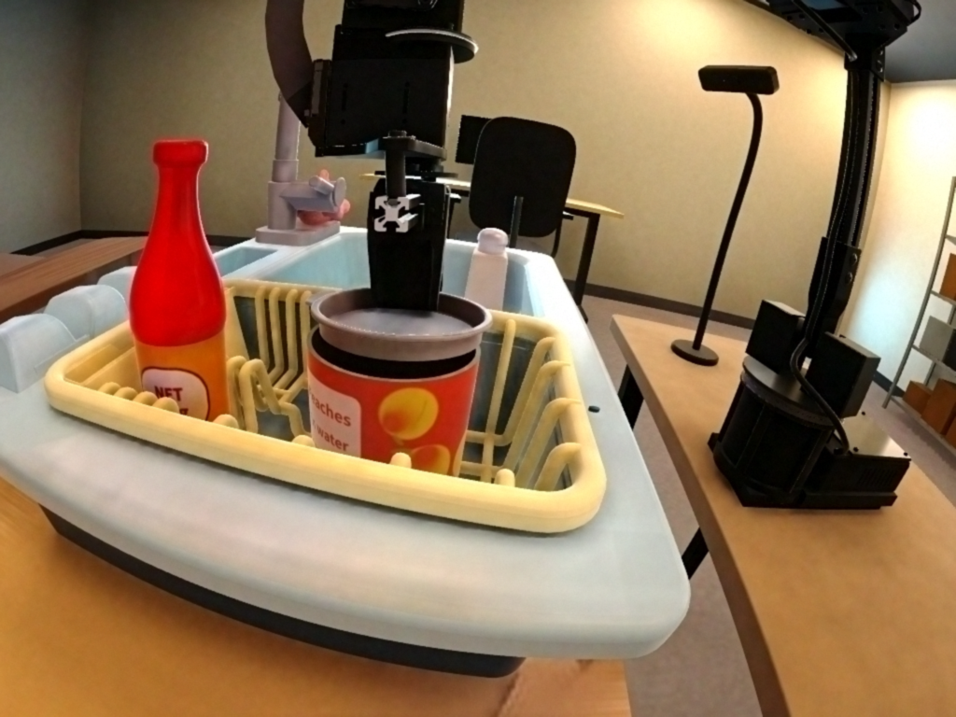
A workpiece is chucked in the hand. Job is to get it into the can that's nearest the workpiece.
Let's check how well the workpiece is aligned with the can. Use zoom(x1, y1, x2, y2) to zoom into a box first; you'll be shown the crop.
zoom(190, 170, 530, 510)
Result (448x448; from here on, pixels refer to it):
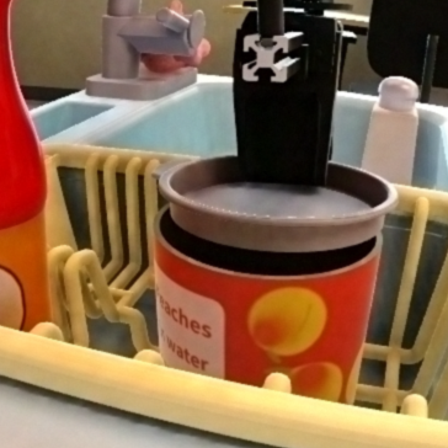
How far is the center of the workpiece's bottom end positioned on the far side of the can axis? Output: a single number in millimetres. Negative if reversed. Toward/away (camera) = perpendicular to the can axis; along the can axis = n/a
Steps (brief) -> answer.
Leading end at (277, 211), can at (268, 224)
Gap along the axis ≈ 3.2 mm
Pushed straight in, it lands at (276, 222)
Its miss has a component of 3.0 px further from the camera
Scale that way ≈ 1.42 px/mm
Offset = 3.0 / 1.42 = 2.1 mm
=> 2.1
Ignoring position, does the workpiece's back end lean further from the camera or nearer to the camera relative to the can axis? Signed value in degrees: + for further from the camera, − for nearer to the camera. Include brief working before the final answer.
If it were straight, the workpiece would be seen about 68° from end-on
It's seen about 72° from end-on
Its back end leans 72 - 68 = 4° further from the camera, so its leading end points nearer to the camera
=> 4
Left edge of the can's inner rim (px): (160, 217)
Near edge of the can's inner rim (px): (263, 276)
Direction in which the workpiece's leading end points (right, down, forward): [-0.12, 0.93, 0.36]
